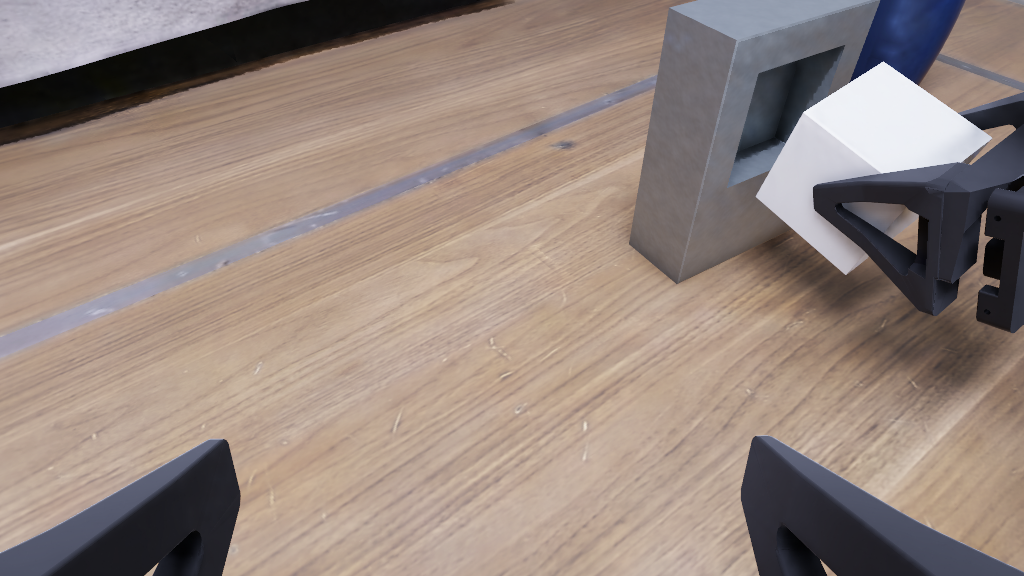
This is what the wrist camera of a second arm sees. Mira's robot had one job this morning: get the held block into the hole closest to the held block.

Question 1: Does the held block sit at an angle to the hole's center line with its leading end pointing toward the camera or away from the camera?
toward

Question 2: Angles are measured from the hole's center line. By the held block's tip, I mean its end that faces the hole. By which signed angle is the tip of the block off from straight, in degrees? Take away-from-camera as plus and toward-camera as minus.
-12°
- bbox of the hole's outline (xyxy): [726, 44, 845, 188]
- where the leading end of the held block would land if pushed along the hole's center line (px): (782, 113)
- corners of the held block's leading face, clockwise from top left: (803, 111), (883, 61), (826, 148), (755, 196)
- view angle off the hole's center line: 61°
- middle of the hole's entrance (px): (784, 118)
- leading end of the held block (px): (816, 132)
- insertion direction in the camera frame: [-0.54, -0.58, 0.61]
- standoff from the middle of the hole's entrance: 23.6 mm
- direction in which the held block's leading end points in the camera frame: [-0.60, -0.70, 0.38]

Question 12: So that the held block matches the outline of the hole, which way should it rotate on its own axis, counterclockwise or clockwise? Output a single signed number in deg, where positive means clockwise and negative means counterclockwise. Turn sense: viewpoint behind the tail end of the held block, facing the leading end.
+8
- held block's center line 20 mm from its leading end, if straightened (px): (847, 148)

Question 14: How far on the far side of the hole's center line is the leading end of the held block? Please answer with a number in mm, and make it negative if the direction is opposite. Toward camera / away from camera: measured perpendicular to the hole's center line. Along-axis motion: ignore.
-5.1

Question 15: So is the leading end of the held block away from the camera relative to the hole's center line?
no

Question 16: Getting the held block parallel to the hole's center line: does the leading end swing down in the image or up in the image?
down
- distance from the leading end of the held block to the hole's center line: 5.3 mm
